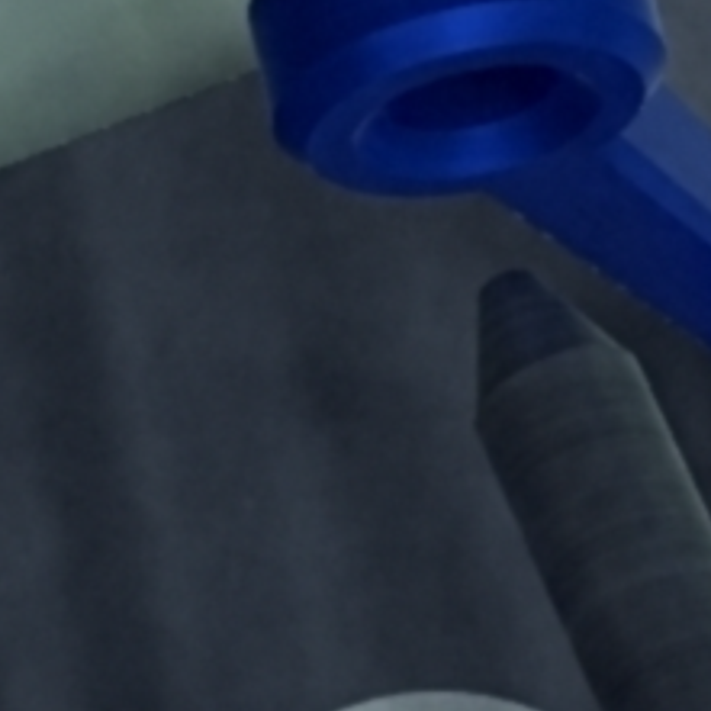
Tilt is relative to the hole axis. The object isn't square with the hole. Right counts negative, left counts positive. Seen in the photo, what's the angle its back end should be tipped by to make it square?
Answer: 11°

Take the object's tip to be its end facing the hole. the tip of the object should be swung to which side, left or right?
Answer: right

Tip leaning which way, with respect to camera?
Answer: Away from the camera.

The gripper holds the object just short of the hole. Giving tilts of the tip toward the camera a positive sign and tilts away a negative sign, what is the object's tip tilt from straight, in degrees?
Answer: -10°

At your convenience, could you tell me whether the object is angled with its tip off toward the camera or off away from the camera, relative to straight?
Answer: Away

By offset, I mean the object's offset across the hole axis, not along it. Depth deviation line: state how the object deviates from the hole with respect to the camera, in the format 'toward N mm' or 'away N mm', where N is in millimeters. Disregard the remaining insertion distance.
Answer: toward 1.6 mm

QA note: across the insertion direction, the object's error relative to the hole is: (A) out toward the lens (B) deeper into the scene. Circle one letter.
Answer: A

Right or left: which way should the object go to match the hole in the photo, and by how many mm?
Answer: Right, 0.6 mm

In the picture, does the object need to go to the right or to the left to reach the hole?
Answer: It needs to go to the right.

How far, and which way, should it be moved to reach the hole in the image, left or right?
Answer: 0.6 mm right
